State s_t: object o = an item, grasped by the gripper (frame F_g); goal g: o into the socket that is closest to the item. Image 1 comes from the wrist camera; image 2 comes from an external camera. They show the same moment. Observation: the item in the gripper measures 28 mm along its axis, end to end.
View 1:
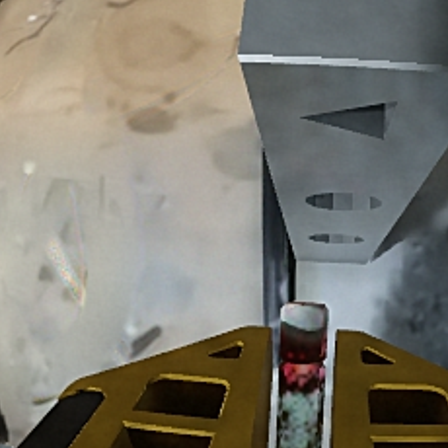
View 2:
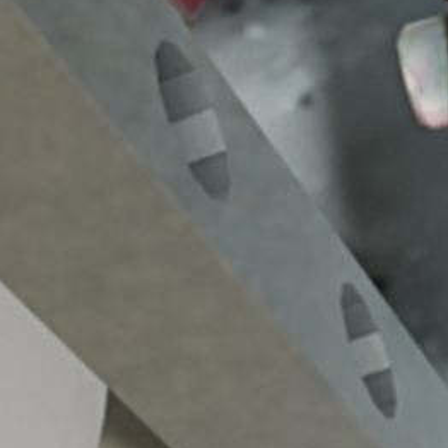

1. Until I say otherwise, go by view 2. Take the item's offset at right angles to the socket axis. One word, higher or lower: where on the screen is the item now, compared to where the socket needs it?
lower
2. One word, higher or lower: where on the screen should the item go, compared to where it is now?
higher
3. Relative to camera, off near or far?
Near
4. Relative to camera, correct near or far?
Far
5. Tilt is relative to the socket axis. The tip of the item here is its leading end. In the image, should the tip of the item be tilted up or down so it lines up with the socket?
down
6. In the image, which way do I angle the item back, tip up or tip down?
Tip down
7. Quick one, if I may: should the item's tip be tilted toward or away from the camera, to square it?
Away
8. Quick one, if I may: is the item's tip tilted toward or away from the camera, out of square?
Toward
